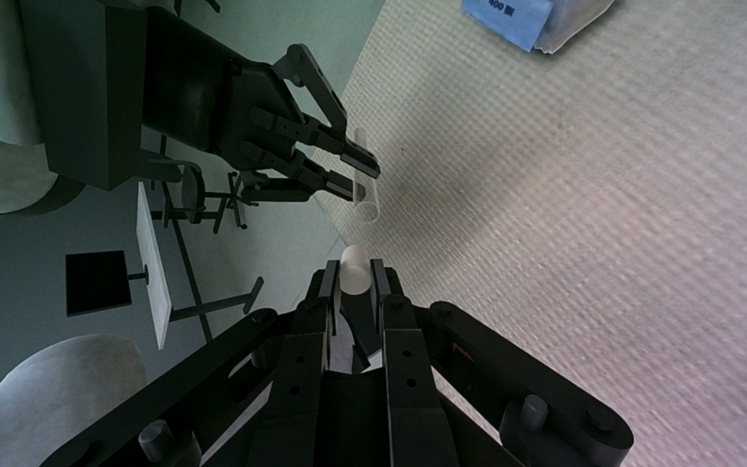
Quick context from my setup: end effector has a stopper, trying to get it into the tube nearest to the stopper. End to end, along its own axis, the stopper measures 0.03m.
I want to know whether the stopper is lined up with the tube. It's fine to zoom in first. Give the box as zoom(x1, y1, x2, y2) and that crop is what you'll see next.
zoom(260, 170, 410, 320)
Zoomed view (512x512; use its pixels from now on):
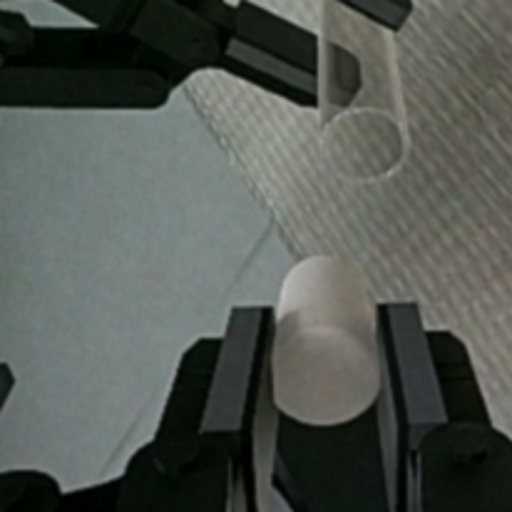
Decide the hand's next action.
Swing the stopper's back end 14 deg further from the camera, pivoting on its leading end. Shift the stopper 9.8 mm to the right and 10.0 mm nearer to the camera. Then push it straight in.
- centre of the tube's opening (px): (364, 147)
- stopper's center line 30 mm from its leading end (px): (324, 380)
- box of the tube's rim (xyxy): [325, 113, 404, 180]
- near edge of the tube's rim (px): (364, 113)
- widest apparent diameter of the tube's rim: 79 px
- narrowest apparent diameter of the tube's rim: 66 px
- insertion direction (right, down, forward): [-0.07, -0.62, 0.78]
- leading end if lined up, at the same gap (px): (373, 249)
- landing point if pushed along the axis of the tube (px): (323, 186)
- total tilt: 14 deg
